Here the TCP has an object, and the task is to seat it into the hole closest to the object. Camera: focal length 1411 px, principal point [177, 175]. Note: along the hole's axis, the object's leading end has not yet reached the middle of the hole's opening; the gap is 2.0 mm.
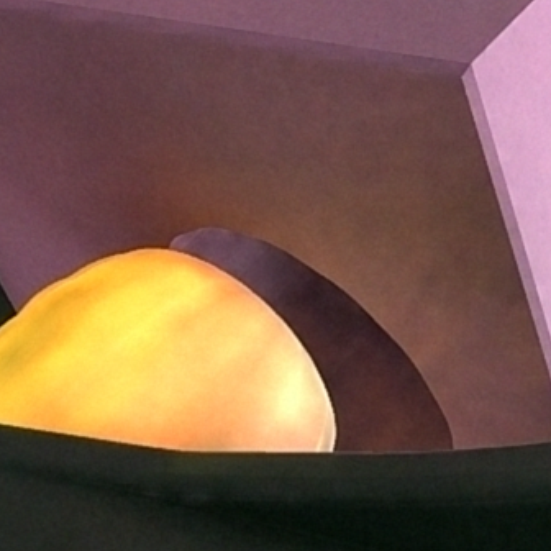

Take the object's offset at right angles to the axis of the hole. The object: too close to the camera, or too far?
Too close
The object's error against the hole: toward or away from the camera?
Toward
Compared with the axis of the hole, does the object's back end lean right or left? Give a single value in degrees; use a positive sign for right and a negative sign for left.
-1
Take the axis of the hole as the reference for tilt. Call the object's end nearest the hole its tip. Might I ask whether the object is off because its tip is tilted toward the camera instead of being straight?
Yes
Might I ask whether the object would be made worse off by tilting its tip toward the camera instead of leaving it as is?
Yes
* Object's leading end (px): [265, 311]
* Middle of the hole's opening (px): [300, 370]
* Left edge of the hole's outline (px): [168, 245]
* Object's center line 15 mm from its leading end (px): [158, 421]
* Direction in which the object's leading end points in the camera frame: [0.69, -0.67, 0.26]
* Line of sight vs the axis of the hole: 64°
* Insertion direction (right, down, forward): [0.65, -0.60, 0.46]
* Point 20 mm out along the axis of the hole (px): [173, 508]
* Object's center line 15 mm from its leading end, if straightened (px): [164, 416]
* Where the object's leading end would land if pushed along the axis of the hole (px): [277, 299]
